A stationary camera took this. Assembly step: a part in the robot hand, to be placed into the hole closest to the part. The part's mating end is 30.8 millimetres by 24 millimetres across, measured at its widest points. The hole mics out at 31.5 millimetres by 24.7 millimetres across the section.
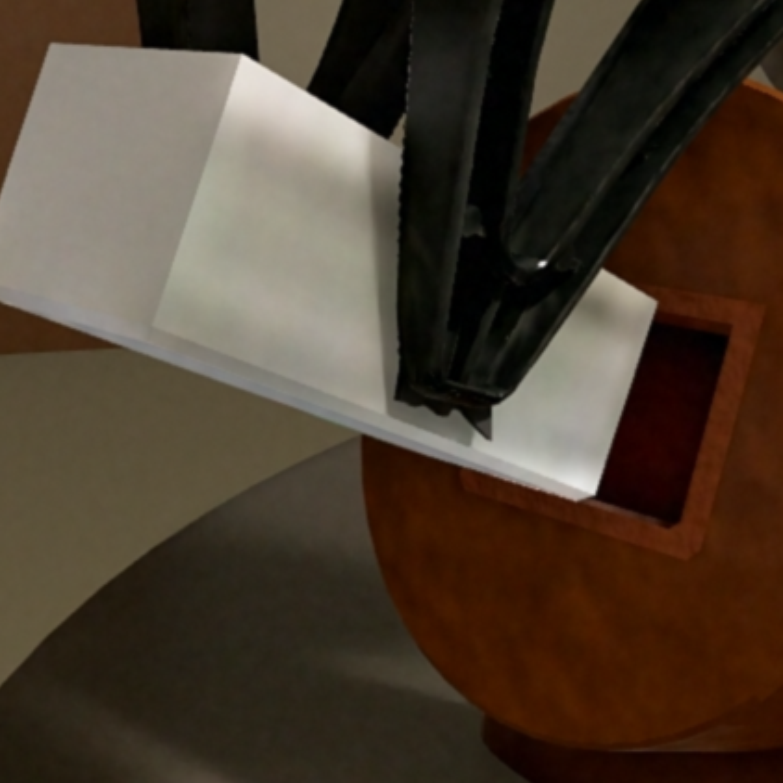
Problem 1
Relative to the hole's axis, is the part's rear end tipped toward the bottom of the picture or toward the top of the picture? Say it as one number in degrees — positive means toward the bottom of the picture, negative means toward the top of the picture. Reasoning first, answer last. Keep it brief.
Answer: Leading end at x=523, y=379
50 mm back along its center line: x=213, y=240
If it were straight, that would be at x=192, y=286
The difference has a component of 49.9 px toward the top of the picture
At about 10.55 px/mm, that's 49.9 / 10.55 = 4.7 mm
Its rear end leans asin(4.7 / 50) = 5° that way, so its leading end points toward the bottom of the picture
Answer: -5

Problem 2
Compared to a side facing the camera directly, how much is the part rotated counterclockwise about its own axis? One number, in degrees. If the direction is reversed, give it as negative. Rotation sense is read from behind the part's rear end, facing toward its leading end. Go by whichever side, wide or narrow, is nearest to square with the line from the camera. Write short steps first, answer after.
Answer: Across its leading end, its midline runs from x=491, y=475 to x=554, y=283
Square to the camera, that would run from x=481, y=471 to x=565, y=286
So it's rolled about 8° counterclockwise
Answer: 8

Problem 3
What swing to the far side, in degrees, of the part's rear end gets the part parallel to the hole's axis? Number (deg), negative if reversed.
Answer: 1

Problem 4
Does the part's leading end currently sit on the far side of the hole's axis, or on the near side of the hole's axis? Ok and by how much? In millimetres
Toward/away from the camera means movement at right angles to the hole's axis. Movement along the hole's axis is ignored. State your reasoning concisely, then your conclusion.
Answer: Leading end at x=523, y=379, hole at x=599, y=403
Gap along the axis ≈ 10.7 mm
Pushed straight in, it lands at x=577, y=394
Its miss has a component of 23.3 px to the far side
Scale that way ≈ 6.41 px/mm
Offset = 23.3 / 6.41 = 3.6 mm
Answer: 3.6 mm to the far side
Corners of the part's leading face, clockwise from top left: x=462, y=266, x=658, y=301, x=591, y=505, x=402, y=448
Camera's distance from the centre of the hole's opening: 18.9 cm
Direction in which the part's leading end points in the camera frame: [0.64, 0.22, 0.73]
